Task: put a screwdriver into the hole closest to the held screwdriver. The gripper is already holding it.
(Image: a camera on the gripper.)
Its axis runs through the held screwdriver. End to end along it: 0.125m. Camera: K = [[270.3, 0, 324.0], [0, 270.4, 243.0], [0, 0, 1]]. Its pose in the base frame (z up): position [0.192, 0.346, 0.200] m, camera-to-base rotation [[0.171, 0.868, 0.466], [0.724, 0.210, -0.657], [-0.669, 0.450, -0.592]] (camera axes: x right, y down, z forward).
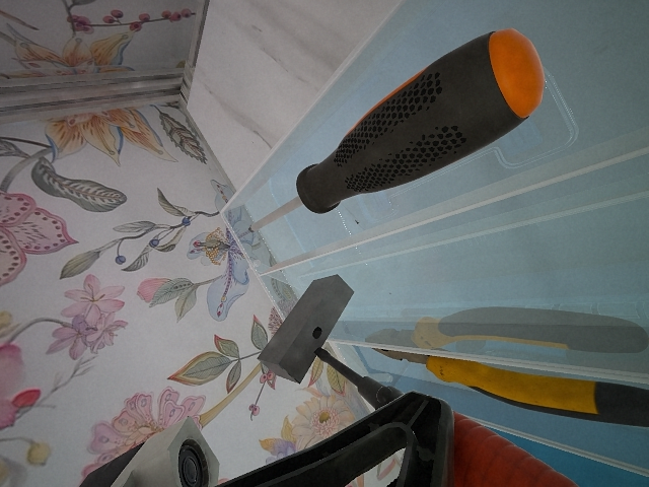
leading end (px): (316, 349)
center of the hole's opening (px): (317, 332)
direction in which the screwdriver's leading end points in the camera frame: [-0.43, 0.06, 0.90]
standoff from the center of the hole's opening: 2 mm
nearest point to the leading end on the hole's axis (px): (319, 332)
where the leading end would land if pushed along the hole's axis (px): (314, 349)
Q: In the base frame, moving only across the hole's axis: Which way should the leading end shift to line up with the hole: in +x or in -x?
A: -x
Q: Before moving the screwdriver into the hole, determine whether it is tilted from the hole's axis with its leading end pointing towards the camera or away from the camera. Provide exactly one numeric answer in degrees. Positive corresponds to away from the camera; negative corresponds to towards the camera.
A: 6
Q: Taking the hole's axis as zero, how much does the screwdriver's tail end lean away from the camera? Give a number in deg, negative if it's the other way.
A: -6
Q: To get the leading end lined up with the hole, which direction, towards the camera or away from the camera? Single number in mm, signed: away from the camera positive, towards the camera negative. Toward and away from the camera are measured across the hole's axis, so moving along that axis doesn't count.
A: 1
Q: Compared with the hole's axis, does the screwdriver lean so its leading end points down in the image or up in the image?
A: up
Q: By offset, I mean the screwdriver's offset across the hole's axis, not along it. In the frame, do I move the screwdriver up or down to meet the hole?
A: up
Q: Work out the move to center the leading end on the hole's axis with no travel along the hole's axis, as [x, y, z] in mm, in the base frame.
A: [-5.4, -3.0, -6.9]
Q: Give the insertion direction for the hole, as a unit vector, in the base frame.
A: [0.49, -0.87, 0.00]
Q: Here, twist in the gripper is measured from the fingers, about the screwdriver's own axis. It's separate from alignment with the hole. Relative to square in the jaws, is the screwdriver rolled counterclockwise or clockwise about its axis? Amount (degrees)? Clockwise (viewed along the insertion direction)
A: Unclear from this view: somewhere between 10° clockwise and 19° counterclockwise. A closer look or another angle would help.
